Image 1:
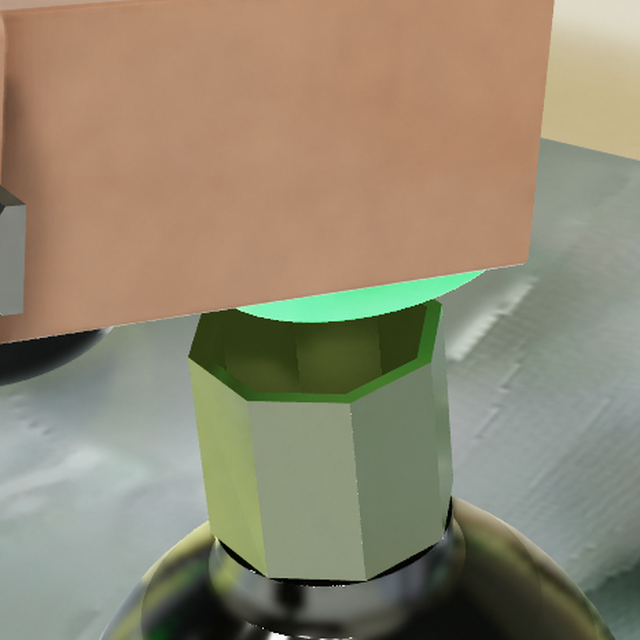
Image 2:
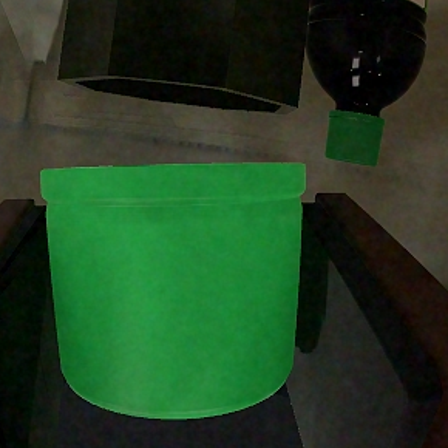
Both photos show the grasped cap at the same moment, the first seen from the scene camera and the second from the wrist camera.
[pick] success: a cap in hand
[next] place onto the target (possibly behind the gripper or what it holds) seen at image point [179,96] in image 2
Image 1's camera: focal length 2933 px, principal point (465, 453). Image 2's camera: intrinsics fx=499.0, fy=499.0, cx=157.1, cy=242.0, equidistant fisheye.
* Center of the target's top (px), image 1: (317, 329)
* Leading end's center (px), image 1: (363, 243)
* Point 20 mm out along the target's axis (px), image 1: (301, 148)
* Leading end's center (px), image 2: (172, 164)
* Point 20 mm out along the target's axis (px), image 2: (156, 283)
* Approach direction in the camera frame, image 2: [0.12, -0.97, -0.21]
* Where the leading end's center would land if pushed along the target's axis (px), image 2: (180, 101)
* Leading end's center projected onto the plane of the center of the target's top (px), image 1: (368, 307)

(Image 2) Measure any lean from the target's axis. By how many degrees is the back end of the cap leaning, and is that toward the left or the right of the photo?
9°, toward the right.

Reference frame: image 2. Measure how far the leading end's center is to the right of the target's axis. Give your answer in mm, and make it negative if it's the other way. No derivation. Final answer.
0.2

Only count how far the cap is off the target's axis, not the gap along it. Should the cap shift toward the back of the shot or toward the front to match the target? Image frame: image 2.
Toward the front

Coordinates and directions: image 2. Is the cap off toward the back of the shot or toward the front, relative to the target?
Toward the back

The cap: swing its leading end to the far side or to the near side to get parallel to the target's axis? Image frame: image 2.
Near side
